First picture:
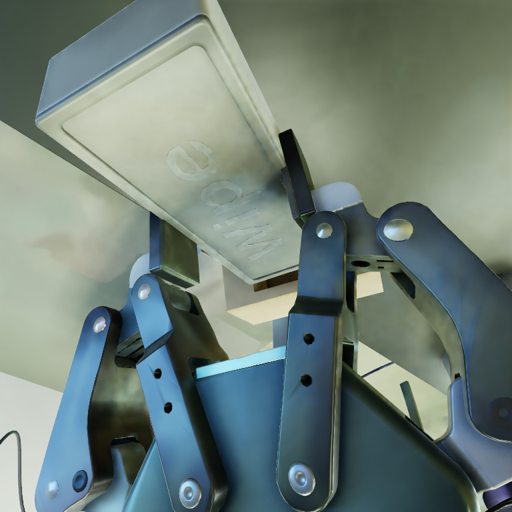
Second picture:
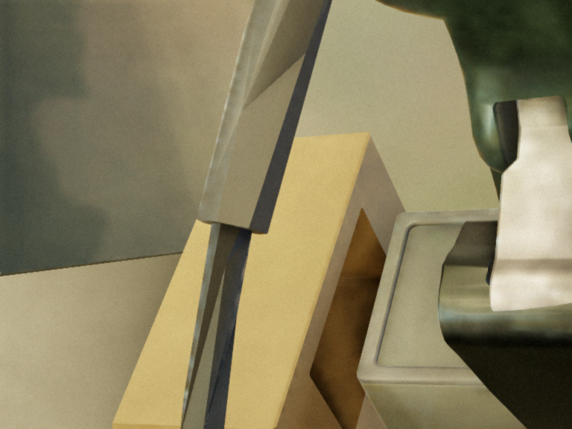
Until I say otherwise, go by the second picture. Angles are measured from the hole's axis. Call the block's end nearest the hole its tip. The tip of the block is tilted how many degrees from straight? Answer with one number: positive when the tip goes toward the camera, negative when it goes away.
+2°

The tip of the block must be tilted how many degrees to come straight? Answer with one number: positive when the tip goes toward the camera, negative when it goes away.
-2°

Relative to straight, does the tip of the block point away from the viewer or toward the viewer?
toward

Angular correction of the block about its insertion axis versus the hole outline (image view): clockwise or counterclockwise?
clockwise

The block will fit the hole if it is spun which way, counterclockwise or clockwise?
clockwise

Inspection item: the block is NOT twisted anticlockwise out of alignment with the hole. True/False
False
